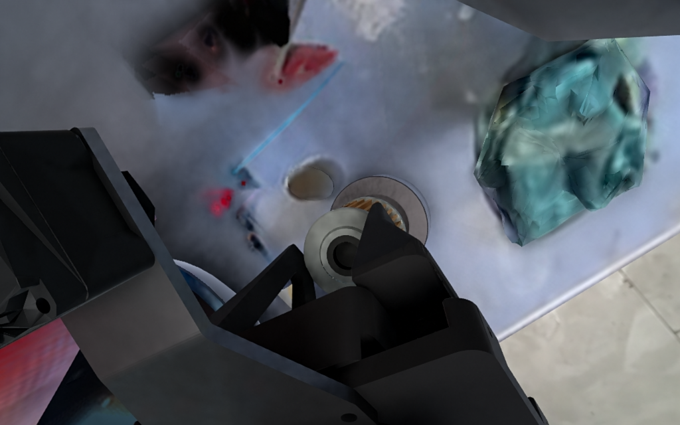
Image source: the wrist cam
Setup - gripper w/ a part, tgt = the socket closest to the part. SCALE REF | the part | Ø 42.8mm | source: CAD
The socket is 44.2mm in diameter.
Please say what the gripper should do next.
Shift the part 4.0 mm left and 3.0 mm toward the bottom of the picture. Then push it straight in.
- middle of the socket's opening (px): (376, 226)
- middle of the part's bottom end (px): (368, 234)
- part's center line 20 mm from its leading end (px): (360, 241)
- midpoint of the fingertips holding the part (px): (339, 234)
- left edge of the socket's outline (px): (344, 225)
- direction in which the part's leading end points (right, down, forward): [0.26, -0.14, 0.95]
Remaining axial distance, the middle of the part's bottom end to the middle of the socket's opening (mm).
Unclear when looking along the axis: about 28 to 56 mm. A look from the side would help.
